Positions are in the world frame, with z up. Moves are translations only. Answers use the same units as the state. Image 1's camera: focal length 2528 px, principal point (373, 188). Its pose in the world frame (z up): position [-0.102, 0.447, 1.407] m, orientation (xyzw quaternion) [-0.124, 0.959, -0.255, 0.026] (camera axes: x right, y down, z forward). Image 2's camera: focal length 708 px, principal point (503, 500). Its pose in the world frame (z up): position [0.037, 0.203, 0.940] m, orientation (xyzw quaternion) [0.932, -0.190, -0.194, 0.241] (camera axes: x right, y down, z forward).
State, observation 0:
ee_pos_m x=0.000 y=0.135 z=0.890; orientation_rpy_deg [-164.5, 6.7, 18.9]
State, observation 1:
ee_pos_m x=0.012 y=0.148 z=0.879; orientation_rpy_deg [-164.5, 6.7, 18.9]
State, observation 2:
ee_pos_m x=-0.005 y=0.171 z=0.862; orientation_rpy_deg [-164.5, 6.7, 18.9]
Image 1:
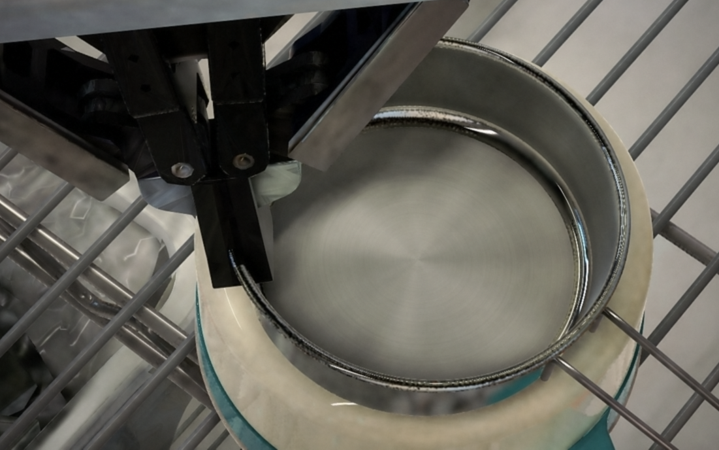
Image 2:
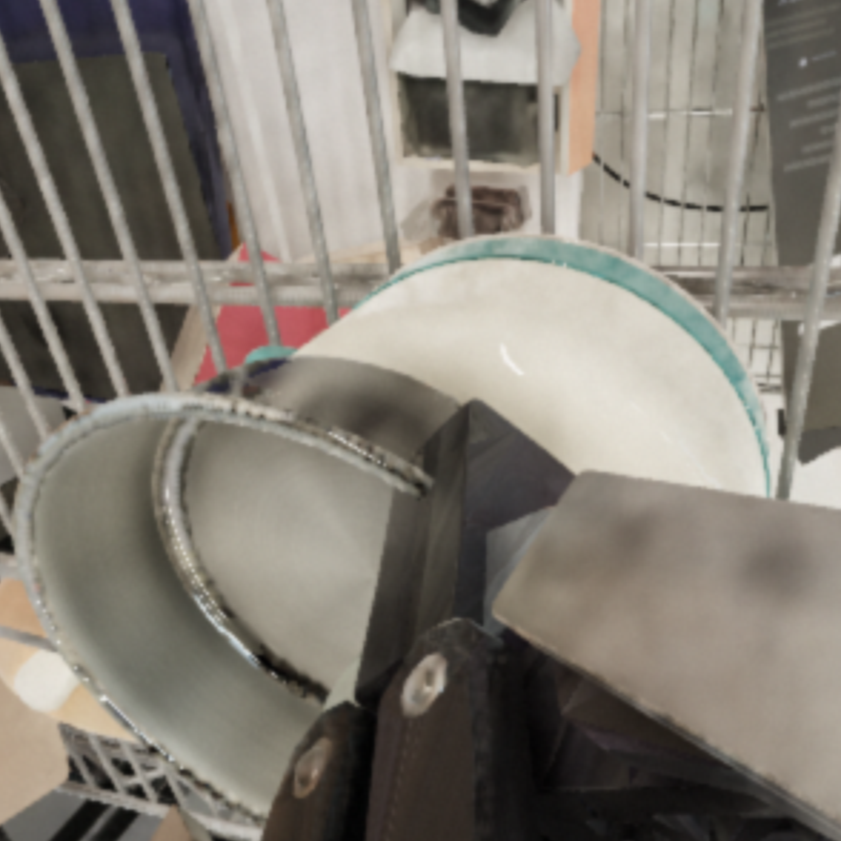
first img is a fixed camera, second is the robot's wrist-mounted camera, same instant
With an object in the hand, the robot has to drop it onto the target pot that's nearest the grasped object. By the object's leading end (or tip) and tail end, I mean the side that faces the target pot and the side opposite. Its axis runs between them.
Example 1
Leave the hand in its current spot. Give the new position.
x=-0.005 y=0.171 z=0.862
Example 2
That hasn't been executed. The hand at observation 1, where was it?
x=0.012 y=0.148 z=0.879
